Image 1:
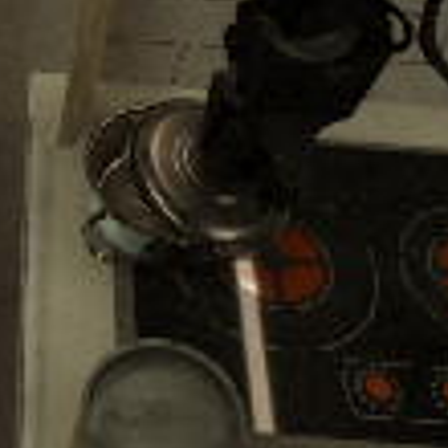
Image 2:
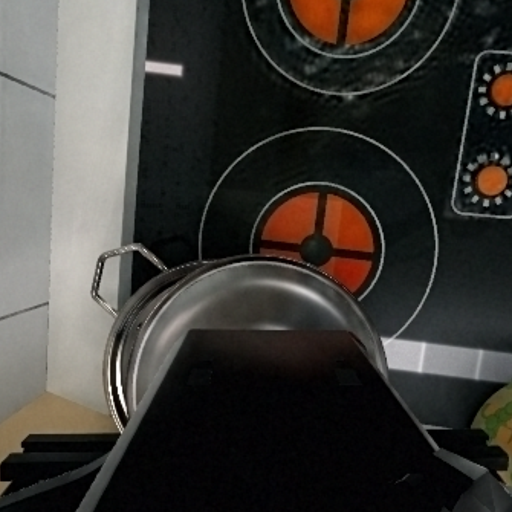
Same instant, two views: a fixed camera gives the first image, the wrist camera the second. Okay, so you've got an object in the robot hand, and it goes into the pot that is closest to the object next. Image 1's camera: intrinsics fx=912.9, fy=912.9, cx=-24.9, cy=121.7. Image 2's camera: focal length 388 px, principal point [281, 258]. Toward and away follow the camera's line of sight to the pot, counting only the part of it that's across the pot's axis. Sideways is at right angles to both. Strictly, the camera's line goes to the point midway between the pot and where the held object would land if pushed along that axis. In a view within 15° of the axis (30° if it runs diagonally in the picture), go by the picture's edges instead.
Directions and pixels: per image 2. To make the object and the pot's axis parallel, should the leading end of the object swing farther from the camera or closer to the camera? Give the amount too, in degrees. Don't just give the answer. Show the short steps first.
If it were straight, the object would be seen about 26° from end-on
It's seen about 13° from end-on
Its tail end leans 26 - 13 = 13° closer to the camera, so its leading end points farther from the camera
Answer: Closer, 13°
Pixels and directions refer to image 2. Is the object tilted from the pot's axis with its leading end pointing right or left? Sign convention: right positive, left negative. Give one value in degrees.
-3
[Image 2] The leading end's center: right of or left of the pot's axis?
Right
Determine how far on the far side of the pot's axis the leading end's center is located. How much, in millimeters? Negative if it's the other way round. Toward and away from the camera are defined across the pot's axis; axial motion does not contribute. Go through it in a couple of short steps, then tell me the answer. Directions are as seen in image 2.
Image 2: leading end at [259, 384], pot at [222, 383]
Image 1: leading end at [209, 174], pot at [178, 169]
Let g be the gap along the axis, d the offset away from image 2's camera, and s the offset to the right in image 2
s ≈ 12.7 mm
In image 2 it looks -5.5 mm out along the axis: 0.47 g + 0.88 d - 0.07 s = -5.5
In image 1 it looks 2.6 mm out along the axis: 0.67 g - 0.04 d - 0.74 s = 2.6
Solving: g = 17.1 mm, d = -14.3 mm
Answer: -14.3
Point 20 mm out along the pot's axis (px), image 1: [187, 144]
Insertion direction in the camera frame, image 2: [0.08, -0.12, 0.99]
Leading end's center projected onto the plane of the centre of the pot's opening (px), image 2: [265, 364]
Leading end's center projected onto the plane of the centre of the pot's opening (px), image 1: [201, 195]
